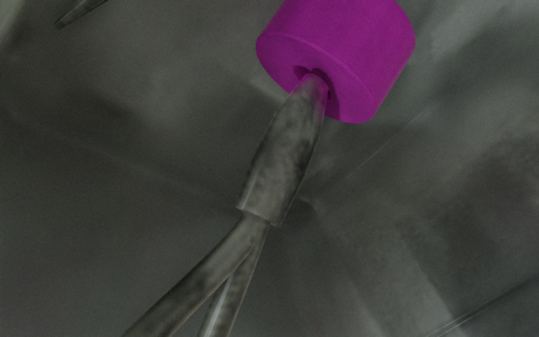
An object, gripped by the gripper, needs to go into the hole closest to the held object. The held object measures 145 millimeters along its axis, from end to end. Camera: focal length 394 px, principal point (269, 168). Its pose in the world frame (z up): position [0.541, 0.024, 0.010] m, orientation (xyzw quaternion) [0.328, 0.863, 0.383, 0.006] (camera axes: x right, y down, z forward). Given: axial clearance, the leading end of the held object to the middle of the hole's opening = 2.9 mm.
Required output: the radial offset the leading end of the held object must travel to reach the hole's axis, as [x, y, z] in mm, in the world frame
[4.1, 5.6, -6.7]

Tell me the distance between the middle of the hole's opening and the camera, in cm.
10.5 cm

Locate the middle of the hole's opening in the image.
(312, 83)

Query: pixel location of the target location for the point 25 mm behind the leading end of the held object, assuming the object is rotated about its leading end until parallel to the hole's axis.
(259, 170)

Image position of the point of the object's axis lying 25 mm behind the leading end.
(275, 177)

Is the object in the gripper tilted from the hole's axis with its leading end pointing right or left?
Left

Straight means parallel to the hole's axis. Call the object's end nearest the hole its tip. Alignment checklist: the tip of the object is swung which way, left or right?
left

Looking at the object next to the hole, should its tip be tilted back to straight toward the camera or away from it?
Its tip should be tilted back toward the camera.

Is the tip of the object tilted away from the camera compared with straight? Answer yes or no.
yes

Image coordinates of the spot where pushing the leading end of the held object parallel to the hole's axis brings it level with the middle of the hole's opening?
(323, 71)

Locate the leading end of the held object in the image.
(317, 81)

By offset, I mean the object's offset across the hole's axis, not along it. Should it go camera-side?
No.

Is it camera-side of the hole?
Yes.

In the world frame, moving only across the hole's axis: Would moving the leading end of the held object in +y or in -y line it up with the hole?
+y

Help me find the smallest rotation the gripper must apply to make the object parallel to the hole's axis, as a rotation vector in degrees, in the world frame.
[3, 8, -4]

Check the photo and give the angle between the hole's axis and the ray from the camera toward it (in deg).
68
